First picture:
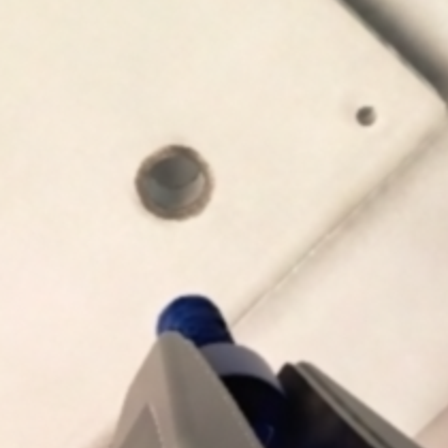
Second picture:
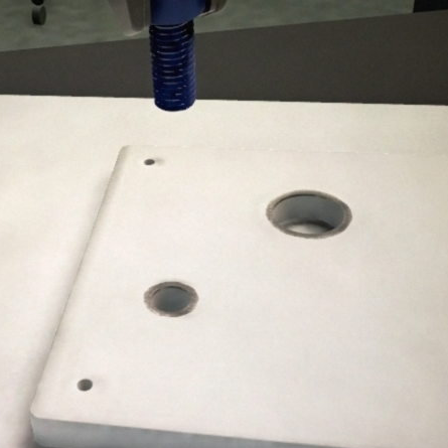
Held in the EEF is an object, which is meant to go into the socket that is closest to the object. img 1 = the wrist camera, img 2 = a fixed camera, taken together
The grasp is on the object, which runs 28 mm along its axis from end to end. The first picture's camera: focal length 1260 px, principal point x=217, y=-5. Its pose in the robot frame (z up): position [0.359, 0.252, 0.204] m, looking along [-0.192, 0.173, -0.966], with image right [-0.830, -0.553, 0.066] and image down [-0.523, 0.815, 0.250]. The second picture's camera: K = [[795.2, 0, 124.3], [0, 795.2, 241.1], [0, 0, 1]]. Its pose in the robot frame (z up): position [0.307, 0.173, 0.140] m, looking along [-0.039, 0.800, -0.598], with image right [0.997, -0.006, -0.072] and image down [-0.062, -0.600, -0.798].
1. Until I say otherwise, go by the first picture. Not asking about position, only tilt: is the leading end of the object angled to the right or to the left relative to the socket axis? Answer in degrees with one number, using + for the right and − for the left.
-7
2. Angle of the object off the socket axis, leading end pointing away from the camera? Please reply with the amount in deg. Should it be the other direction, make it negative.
+7
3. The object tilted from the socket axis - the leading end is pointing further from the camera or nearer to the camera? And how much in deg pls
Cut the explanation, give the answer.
further, 7 deg
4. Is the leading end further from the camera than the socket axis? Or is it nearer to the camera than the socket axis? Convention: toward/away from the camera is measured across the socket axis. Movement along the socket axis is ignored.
nearer
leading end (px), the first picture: x=188, y=325
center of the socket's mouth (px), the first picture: x=175, y=183
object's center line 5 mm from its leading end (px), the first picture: x=195, y=342
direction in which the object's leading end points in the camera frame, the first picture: [-0.17, -0.12, 0.98]
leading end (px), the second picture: x=175, y=100
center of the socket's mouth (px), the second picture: x=171, y=298
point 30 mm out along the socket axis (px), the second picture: x=165, y=192
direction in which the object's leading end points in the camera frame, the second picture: [0.09, 0.69, 0.72]
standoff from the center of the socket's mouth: 53 mm
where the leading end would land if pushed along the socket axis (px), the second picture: x=183, y=308
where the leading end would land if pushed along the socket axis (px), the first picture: x=174, y=156
